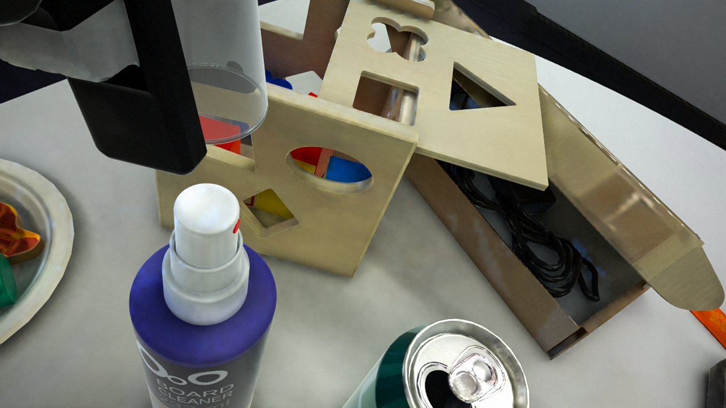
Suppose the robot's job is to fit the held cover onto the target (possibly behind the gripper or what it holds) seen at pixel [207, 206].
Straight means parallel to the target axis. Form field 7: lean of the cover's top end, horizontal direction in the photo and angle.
Left, 3°

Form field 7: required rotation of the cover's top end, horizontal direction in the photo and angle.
Right, 3°
